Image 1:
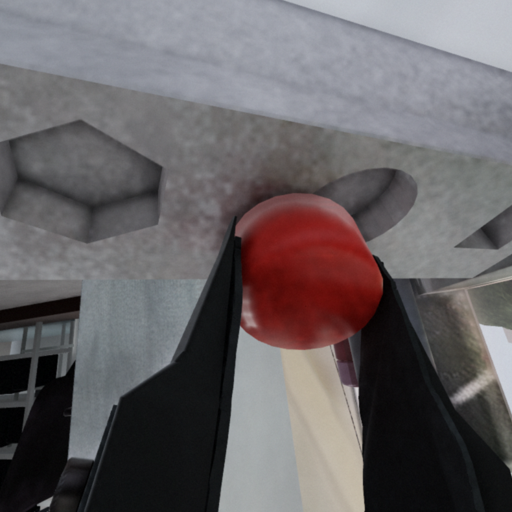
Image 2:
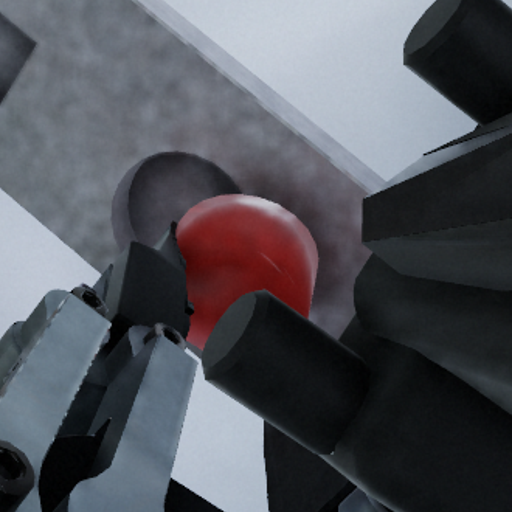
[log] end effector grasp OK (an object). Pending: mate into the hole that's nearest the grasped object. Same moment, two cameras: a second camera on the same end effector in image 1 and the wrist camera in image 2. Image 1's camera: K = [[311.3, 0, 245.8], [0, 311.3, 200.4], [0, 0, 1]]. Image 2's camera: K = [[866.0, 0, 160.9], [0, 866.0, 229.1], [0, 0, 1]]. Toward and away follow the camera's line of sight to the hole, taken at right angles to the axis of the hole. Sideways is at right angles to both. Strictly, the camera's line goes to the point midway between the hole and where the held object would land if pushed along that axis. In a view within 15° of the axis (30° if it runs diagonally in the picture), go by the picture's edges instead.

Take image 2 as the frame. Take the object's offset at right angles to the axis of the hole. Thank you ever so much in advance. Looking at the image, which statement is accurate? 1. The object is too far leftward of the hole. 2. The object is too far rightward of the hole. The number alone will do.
2
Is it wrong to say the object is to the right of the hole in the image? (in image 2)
No
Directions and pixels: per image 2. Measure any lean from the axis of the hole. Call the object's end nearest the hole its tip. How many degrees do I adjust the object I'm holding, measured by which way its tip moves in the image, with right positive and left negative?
4°
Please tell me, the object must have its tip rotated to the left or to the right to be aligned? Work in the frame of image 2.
To the right.
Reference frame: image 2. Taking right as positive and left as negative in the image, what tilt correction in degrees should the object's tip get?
4°
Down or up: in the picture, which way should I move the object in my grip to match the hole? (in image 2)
up
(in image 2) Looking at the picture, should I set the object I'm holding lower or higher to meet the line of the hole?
higher
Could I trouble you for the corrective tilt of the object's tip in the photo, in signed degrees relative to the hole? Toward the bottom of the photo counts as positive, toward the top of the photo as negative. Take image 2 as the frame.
+20°
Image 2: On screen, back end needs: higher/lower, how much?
Higher, 20°
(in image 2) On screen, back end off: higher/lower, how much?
Lower, 20°
